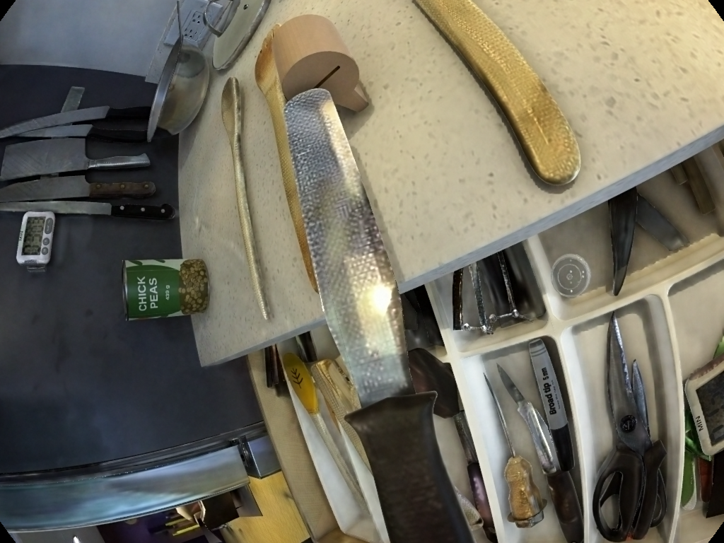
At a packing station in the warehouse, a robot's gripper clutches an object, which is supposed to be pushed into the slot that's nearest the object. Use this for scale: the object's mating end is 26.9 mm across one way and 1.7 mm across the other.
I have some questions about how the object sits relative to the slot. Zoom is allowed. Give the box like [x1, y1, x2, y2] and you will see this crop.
[200, 10, 430, 240]
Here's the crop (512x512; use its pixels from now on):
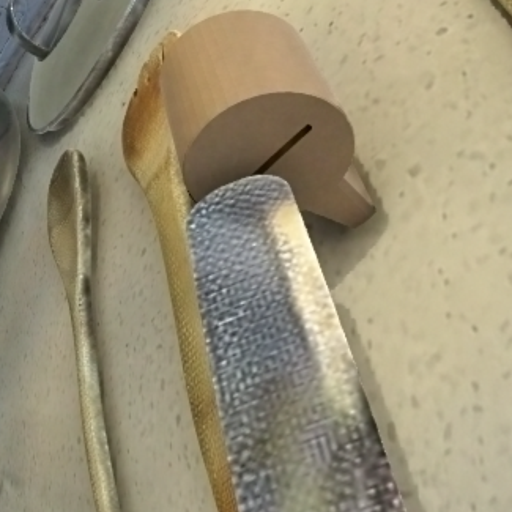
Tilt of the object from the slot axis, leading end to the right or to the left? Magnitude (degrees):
0.0 degrees
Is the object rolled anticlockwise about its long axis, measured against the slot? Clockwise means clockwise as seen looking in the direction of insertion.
No
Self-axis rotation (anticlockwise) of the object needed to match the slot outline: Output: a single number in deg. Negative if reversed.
28.1
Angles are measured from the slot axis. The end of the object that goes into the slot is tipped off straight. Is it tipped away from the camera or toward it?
away
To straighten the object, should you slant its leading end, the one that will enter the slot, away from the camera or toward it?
toward
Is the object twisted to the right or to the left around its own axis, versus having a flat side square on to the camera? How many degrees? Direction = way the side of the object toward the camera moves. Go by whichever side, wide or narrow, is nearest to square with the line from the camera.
7.2 degrees left
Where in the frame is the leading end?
(229, 184)
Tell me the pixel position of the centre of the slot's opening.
(271, 161)
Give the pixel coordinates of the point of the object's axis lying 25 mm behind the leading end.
(248, 244)
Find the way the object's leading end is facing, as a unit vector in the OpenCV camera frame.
[-0.29, -0.90, 0.34]
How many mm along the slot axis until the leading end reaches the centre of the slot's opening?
3.4 mm
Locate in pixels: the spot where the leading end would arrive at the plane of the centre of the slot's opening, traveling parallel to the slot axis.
(227, 176)
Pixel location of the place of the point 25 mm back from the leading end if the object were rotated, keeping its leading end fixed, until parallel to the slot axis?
(251, 252)
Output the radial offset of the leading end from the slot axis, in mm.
11.4
